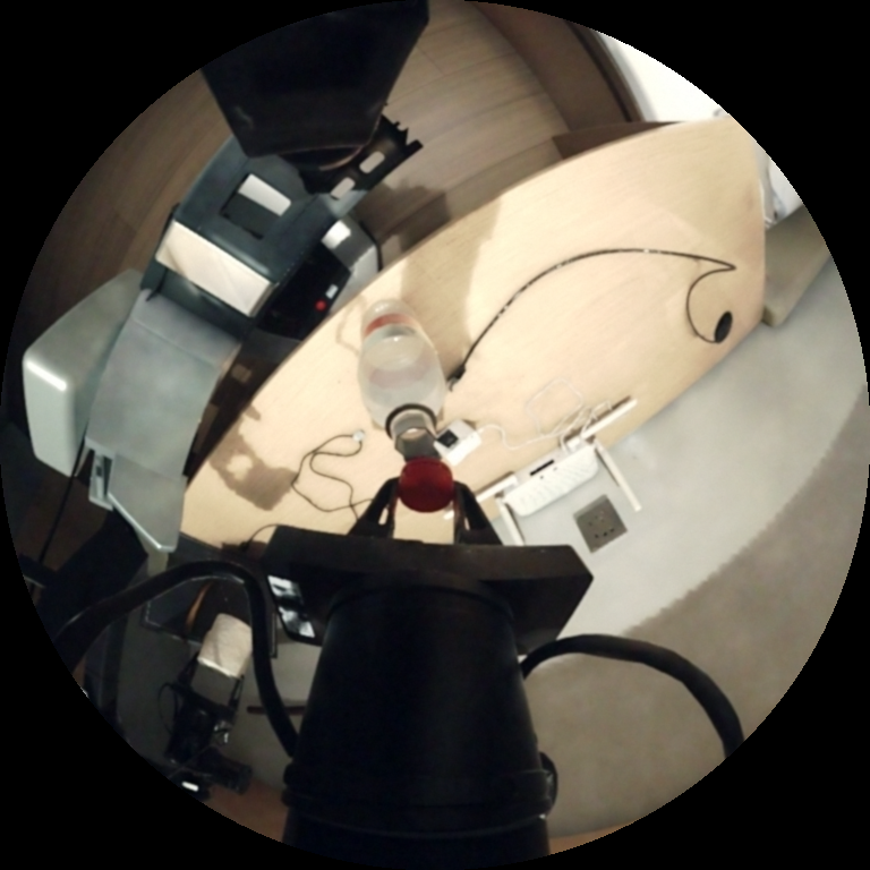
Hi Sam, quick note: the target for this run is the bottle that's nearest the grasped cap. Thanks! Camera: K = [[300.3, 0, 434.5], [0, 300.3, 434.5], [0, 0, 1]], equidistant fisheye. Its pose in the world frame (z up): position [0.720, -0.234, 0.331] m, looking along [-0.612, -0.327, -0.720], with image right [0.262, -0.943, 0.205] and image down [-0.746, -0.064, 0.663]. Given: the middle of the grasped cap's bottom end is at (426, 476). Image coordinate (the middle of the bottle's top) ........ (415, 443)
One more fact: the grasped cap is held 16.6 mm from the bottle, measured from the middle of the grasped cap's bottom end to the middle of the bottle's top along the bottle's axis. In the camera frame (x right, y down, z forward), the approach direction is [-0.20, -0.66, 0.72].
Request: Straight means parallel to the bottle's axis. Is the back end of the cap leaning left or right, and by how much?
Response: Left, 12°

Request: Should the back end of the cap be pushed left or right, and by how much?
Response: Right, 12°

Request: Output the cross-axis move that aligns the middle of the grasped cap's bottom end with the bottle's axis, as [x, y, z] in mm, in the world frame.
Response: [10.1, 6.3, 0.0]

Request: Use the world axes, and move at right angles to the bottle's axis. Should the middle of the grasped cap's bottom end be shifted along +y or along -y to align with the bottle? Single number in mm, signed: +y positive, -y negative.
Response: 6.3

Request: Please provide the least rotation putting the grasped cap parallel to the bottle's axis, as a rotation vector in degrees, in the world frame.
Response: [13, 1, 0]

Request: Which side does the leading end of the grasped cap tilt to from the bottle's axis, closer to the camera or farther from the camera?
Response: Farther

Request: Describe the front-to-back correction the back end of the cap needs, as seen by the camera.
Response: Leaning away from the camera

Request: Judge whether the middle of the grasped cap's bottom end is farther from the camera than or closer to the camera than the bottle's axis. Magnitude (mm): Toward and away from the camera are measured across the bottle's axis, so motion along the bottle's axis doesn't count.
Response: Farther, 11.8 mm

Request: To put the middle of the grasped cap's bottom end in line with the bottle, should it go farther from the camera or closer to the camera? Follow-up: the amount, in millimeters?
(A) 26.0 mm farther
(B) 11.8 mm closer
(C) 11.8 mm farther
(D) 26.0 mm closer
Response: B

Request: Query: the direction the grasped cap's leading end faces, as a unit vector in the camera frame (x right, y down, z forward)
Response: [0.01, -0.65, 0.76]

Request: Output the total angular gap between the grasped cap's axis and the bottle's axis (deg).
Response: 13°
